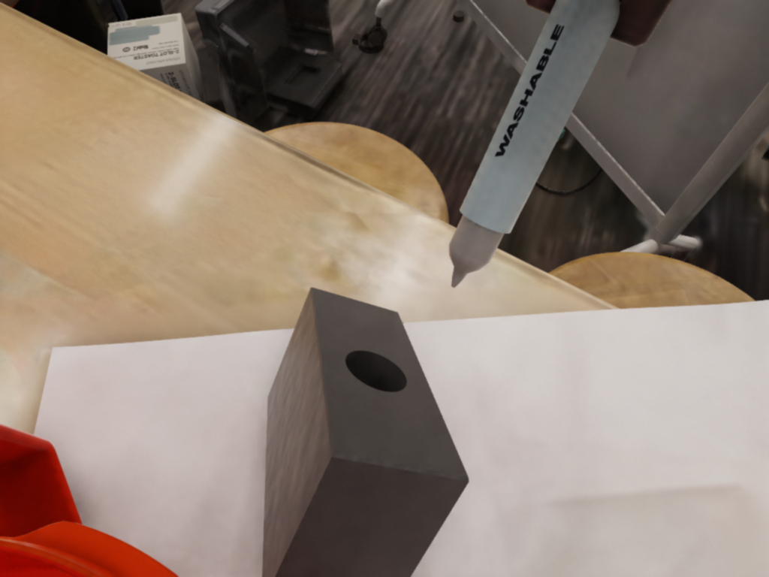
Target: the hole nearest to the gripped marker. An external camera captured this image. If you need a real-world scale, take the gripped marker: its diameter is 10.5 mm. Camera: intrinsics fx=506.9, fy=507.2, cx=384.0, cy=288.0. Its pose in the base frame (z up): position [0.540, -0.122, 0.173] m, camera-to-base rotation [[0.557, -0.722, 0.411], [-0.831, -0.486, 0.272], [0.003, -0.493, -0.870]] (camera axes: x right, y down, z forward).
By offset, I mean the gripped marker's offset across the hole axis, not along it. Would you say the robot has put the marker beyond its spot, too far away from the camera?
No

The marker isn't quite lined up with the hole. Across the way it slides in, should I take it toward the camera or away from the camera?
away

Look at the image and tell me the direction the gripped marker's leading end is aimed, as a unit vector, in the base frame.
[-0.65, -0.01, -0.76]

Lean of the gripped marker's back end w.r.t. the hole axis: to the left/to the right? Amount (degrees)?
left, 1°

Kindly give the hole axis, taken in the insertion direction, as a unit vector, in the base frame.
[-0.69, 0.00, -0.72]

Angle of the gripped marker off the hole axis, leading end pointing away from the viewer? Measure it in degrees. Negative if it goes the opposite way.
3

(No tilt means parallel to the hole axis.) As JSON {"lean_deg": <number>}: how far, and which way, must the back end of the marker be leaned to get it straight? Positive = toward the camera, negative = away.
{"lean_deg": -3}
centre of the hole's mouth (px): [376, 370]
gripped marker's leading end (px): [453, 286]
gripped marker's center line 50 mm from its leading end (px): [579, 26]
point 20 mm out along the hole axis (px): [410, 298]
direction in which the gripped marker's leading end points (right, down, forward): [-0.36, 0.85, 0.40]
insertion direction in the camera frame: [-0.39, 0.85, 0.35]
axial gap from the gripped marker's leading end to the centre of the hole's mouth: 29 mm
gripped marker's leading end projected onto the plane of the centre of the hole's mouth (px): [396, 397]
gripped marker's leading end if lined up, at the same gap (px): [427, 263]
